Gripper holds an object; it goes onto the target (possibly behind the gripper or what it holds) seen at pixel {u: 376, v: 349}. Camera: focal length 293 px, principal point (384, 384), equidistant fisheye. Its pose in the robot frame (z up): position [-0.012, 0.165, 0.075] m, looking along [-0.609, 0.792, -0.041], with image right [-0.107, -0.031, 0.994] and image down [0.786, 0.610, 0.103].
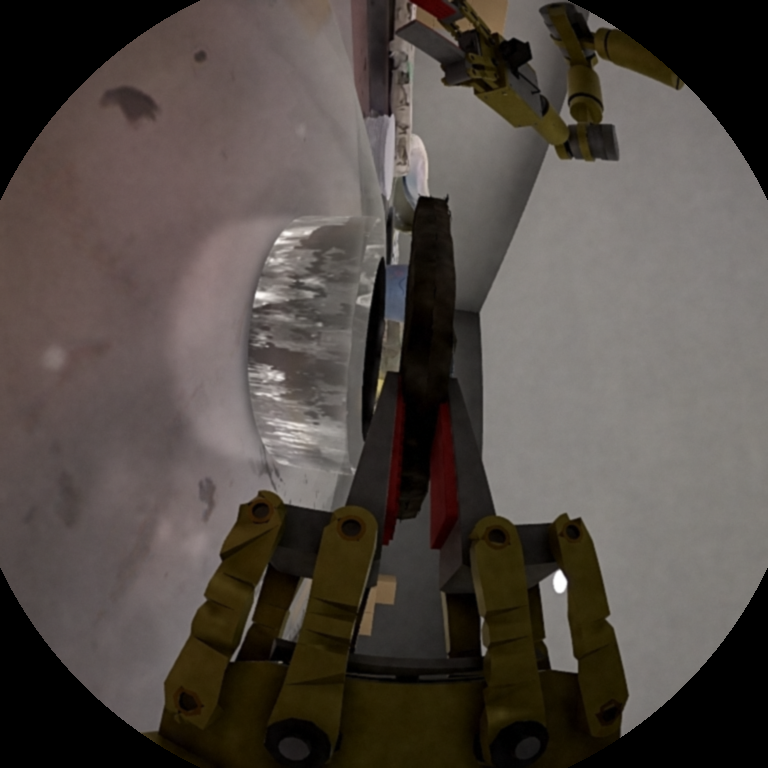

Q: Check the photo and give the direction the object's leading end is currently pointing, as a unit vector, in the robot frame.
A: [0.00, 0.00, -1.00]

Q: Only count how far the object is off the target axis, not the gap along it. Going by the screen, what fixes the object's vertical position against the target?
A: Bring it higher

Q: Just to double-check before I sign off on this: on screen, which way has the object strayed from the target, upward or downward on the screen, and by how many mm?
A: Downward, 7.2 mm

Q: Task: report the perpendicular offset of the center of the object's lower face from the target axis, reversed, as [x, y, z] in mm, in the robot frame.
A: [-19.1, 10.0, 0.0]

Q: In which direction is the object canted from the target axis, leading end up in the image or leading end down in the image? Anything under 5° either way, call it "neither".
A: neither

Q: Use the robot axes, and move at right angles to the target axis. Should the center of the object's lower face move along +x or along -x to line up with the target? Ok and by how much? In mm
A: -x, 19.1 mm
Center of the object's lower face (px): (399, 362)
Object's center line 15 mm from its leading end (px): (421, 364)
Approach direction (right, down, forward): [-0.99, -0.10, 0.04]
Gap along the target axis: 17.4 mm
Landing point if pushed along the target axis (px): (373, 359)
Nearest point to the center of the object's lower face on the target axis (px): (400, 352)
